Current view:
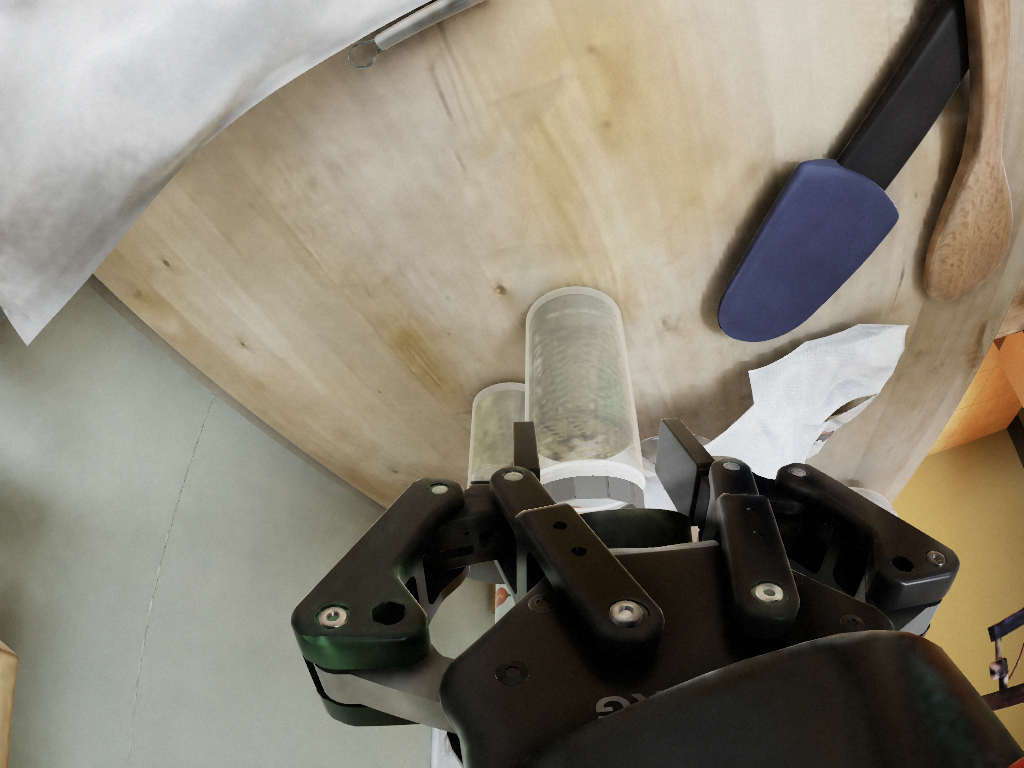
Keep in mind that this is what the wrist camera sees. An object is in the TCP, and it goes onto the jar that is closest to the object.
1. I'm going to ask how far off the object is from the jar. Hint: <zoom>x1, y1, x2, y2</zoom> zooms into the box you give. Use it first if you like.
<zoom>420, 290, 730, 600</zoom>
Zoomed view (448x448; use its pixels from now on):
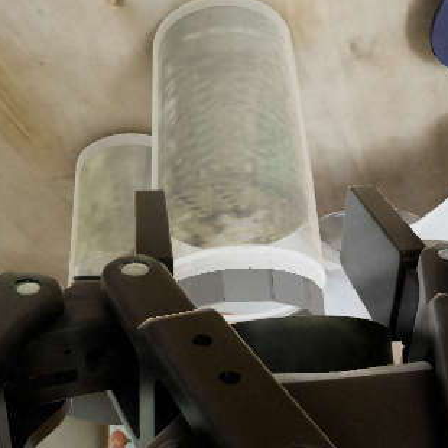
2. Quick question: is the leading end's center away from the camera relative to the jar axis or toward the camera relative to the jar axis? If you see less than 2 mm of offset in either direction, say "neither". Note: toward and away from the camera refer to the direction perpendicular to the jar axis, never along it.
toward
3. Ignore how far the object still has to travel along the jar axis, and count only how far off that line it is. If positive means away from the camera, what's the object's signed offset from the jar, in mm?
-28.5 mm
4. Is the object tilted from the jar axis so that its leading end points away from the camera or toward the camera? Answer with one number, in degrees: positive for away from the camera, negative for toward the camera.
-5
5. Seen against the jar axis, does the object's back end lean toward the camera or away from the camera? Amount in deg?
5 degrees away
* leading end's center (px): [273, 350]
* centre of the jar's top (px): [239, 333]
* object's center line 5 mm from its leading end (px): [275, 373]
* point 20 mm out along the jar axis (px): [243, 407]
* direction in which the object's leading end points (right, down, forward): [-0.01, -0.85, 0.53]
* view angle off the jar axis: 69 degrees
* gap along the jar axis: 15.4 mm
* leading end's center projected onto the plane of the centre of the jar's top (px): [267, 285]
